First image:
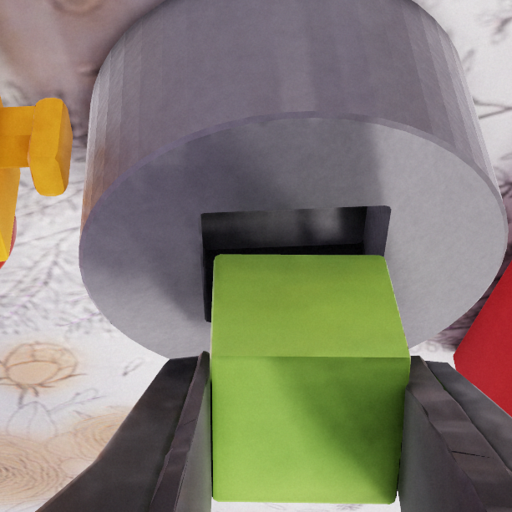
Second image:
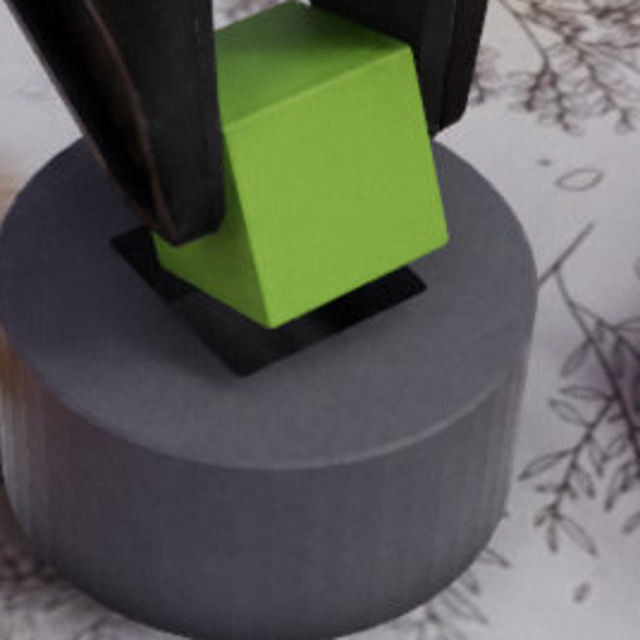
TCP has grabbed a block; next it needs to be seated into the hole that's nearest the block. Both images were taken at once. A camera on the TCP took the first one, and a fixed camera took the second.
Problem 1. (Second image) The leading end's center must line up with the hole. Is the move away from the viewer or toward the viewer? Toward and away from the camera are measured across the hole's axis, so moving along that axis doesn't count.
away

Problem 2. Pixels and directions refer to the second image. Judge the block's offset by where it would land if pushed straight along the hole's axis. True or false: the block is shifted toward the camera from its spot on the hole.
True

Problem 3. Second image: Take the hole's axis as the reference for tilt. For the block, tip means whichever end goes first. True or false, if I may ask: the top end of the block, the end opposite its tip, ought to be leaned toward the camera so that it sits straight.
True

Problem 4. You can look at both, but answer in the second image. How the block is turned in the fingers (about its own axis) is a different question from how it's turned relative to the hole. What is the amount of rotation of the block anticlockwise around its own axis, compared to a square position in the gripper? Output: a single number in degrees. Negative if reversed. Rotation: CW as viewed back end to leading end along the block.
-1

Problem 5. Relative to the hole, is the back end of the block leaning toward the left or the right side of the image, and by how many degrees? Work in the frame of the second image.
Toward the left side, 14 degrees

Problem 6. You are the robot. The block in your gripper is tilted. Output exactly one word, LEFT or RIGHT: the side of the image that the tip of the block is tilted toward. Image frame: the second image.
RIGHT

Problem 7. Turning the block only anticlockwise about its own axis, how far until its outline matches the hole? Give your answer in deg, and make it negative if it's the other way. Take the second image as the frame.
1

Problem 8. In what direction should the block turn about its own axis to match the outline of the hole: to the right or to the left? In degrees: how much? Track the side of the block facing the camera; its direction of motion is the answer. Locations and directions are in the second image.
right, 1°

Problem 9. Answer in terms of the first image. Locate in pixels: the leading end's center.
(296, 322)

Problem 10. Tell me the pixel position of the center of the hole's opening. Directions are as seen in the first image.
(291, 268)

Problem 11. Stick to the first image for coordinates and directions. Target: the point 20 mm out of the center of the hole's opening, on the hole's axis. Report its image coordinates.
(303, 384)

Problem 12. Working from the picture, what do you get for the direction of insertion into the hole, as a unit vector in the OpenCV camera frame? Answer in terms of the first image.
[-0.02, -0.75, 0.67]

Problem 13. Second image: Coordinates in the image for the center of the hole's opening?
(268, 264)

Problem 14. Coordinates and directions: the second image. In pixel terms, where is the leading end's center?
(303, 256)

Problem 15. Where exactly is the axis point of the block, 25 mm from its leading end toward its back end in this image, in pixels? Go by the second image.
(258, 57)

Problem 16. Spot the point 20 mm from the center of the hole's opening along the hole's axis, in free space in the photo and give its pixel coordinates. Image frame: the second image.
(274, 134)

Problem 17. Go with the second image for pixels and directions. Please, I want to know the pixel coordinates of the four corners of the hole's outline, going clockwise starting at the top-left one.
(106, 240), (295, 159), (430, 288), (239, 379)

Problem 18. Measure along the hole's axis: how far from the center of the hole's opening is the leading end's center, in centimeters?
0.6 cm

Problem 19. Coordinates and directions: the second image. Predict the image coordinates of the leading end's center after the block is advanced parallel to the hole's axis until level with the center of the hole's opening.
(301, 293)

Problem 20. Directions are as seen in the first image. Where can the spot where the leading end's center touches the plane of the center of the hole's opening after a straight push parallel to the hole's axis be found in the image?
(293, 291)

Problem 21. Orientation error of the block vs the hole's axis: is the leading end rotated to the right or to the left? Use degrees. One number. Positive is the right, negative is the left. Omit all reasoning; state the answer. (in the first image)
0
